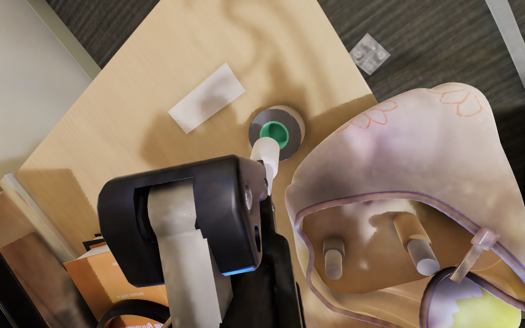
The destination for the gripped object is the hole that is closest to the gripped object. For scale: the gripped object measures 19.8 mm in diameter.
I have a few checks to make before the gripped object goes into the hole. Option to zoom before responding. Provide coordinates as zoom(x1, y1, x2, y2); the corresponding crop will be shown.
zoom(220, 90, 320, 190)
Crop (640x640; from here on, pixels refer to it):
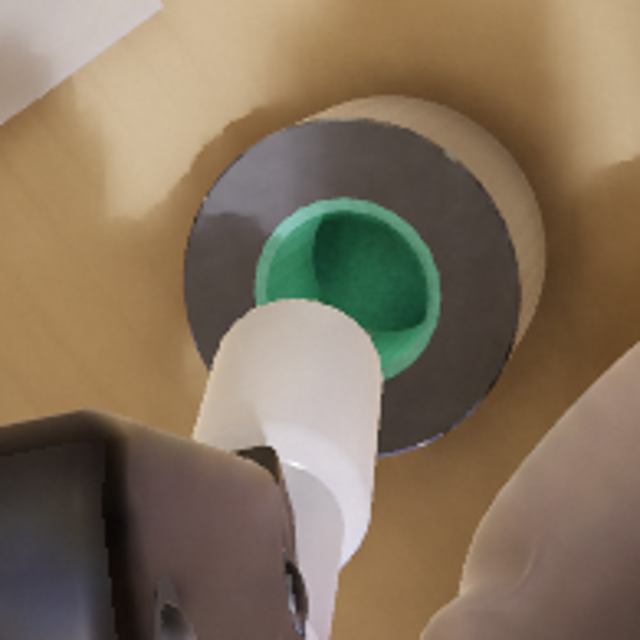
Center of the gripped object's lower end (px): [298, 371]
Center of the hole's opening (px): [346, 294]
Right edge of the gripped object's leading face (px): [383, 371]
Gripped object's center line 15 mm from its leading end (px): [287, 433]
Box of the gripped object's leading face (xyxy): [215, 294, 383, 444]
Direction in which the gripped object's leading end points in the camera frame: [0.10, -0.51, 0.85]
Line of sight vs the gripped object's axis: 28°
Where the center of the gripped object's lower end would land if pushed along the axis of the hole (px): [399, 272]
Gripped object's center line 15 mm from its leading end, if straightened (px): [264, 405]
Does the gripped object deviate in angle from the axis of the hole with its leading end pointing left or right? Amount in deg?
10° left
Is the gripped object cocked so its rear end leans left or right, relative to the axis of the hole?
Right
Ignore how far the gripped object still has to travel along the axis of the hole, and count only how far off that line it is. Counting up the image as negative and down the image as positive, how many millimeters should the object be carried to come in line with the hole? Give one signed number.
+3.9 mm
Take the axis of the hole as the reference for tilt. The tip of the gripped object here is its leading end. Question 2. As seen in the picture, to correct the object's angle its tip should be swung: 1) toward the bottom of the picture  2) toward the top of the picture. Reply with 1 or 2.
1
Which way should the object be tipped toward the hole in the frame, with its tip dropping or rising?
dropping
